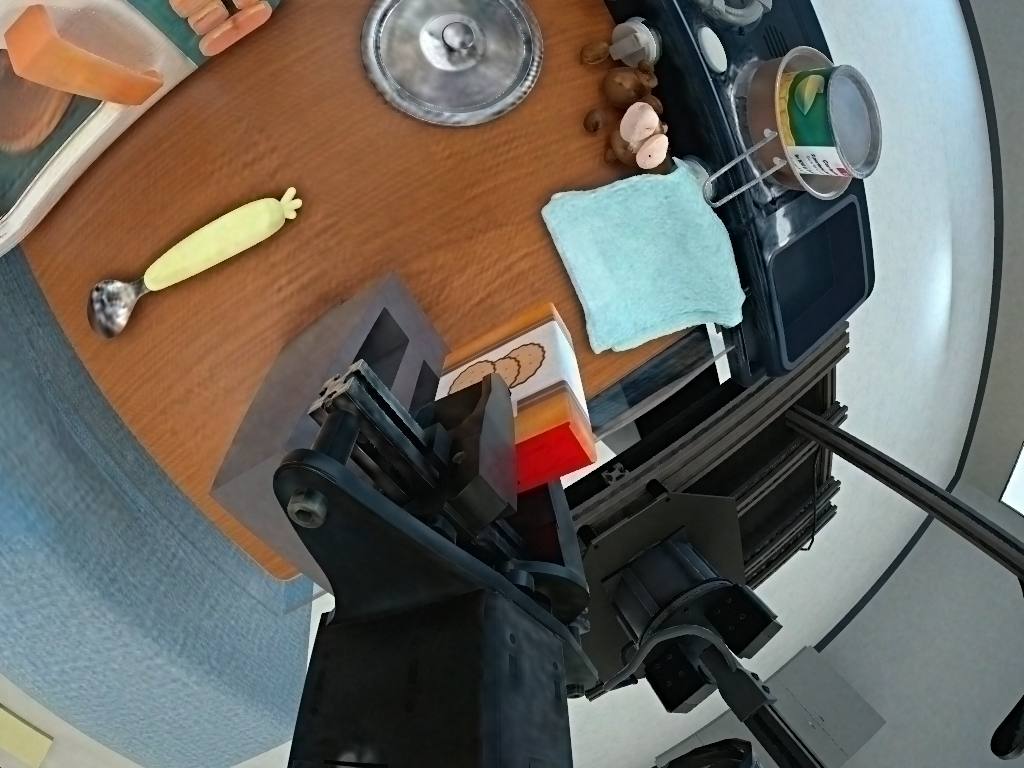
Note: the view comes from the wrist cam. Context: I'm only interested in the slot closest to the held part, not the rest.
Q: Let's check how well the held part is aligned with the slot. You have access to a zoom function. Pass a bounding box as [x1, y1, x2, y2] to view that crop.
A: [270, 300, 590, 620]
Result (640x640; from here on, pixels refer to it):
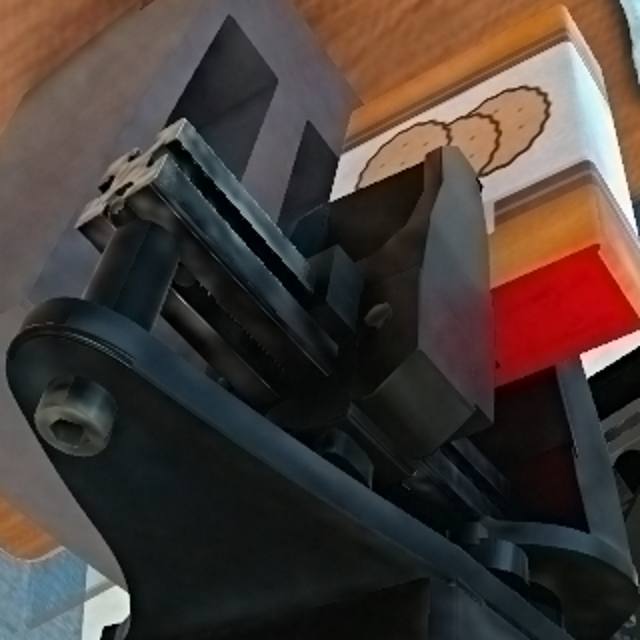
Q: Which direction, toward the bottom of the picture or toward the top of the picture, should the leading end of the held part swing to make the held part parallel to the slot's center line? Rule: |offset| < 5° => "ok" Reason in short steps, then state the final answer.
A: Leading end at x=350, y=251
30 mm back along its center line: x=503, y=180
If it were straight, that would be at x=504, y=178
The difference has a component of 1.3 px toward the bottom of the picture
At about 6.21 px/mm, that's 1.3 / 6.21 = 0.2 mm
Its tail end leans asin(0.2 / 30) = 0° that way
=> ok
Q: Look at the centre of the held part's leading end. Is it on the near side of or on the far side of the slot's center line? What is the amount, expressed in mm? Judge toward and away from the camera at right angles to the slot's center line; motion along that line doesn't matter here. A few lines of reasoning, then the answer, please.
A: Leading end at x=350, y=251, slot at x=307, y=252
Gap along the axis ≈ 10.0 mm
Pushed straight in, it lands at x=304, y=274
Its miss has a component of 12.3 px to the near side
Scale that way ≈ 2.53 px/mm
Offset = 12.3 / 2.53 = 4.9 mm
=> 4.9 mm to the near side
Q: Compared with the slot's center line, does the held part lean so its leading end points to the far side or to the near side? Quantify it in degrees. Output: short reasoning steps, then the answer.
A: If it were straight, the held part would be seen about 66° from end-on
It's seen about 64° from end-on
Its tail end leans 66 - 64 = 2° to the near side, so its leading end points to the far side
=> 2° to the far side
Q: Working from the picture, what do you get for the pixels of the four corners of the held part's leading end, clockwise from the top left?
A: x=349, y=110, x=395, y=170, x=355, y=443, x=283, y=374
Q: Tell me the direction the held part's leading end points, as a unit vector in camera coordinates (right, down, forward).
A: [-0.87, 0.41, 0.28]
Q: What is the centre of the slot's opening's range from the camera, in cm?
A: 16.2 cm
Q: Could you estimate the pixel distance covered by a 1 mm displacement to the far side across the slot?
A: 2.5
